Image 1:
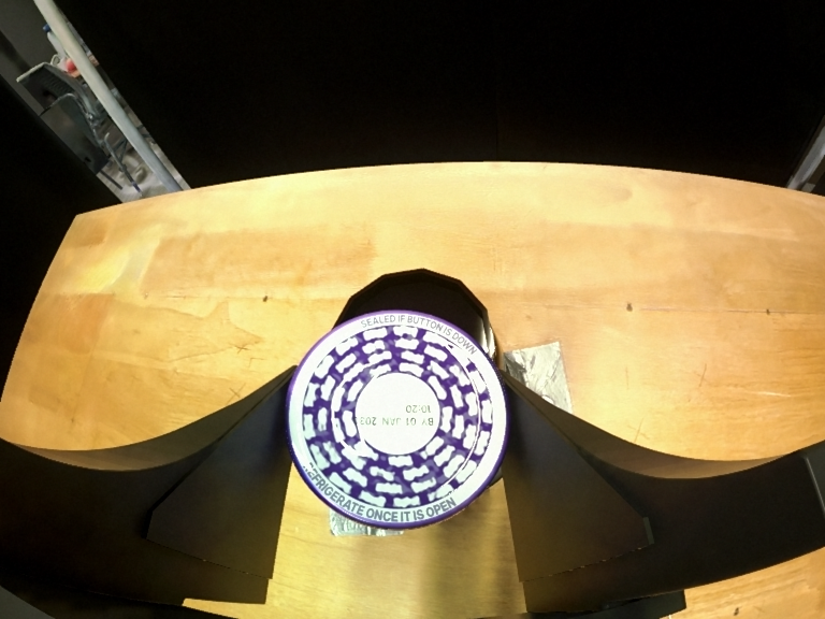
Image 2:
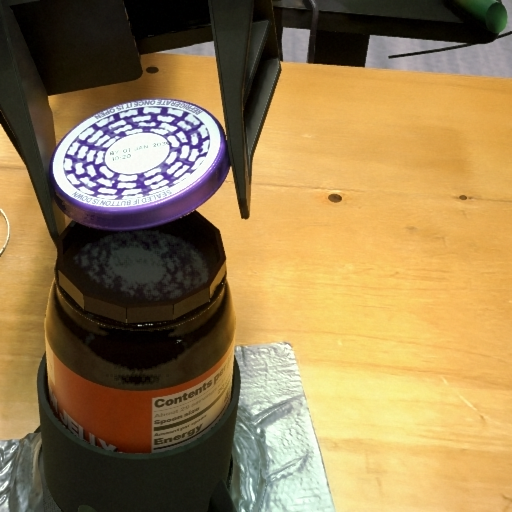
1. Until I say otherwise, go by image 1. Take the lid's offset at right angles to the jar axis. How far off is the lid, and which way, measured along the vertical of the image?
30.4 mm toward the bottom
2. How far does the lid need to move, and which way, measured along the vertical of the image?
30.4 mm toward the top
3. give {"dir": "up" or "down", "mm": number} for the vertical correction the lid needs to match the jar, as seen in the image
{"dir": "up", "mm": 30.4}
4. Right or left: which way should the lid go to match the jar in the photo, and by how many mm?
Right, 0.9 mm
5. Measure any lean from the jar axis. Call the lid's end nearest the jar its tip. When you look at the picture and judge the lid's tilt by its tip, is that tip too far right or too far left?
The tip is too far left.
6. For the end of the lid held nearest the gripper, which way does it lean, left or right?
right
